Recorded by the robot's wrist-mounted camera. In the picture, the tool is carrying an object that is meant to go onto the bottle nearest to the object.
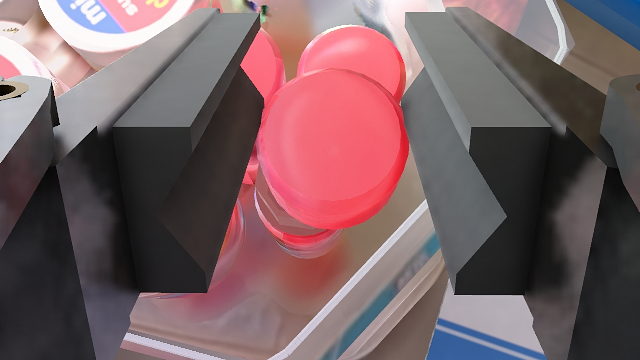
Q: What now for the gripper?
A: Tilt the object's top 2.5° down in the image, pivoting on its bottom. Shift the object 7 mm left and 2 mm up in the image. Then guide it straight on.
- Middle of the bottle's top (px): (301, 175)
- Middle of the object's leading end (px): (332, 162)
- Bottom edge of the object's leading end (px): (332, 229)
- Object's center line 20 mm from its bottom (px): (332, 133)
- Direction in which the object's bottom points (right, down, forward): [0.02, 0.24, 0.97]
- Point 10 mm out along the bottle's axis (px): (299, 166)
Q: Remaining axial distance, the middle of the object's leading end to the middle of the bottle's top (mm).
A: Hard to tell when looking along the axis: roughly 13 to 30 mm. A look from the side would settle it.
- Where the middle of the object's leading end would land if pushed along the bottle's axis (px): (330, 183)
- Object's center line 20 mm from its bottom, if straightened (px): (334, 137)
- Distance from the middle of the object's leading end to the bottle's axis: 8 mm
